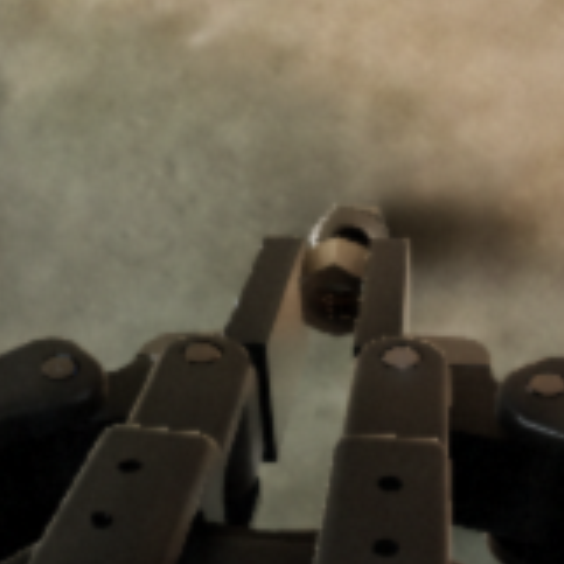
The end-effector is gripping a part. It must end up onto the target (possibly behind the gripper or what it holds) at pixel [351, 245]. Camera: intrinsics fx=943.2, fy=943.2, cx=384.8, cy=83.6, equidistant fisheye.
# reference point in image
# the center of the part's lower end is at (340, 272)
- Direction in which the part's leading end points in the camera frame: [0.06, -0.45, 0.89]
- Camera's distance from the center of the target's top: 18.3 cm
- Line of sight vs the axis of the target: 10 degrees
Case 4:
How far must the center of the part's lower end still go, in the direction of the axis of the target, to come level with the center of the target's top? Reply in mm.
Hard to tell when looking along the axis: roughly 6 to 26 mm. A look from the side would help.
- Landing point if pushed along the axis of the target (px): (341, 254)
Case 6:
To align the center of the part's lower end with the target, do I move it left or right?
Right
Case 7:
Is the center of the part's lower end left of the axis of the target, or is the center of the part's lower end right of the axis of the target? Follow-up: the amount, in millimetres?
Left, 1.9 mm
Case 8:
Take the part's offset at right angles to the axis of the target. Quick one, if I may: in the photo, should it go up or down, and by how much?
Up, 1.7 mm
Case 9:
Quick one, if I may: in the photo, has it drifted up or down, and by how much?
Down, 1.7 mm
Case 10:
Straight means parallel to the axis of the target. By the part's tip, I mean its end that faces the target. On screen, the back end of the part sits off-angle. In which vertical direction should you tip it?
Up
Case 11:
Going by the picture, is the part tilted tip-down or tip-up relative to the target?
tip-up
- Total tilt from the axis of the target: 27 degrees
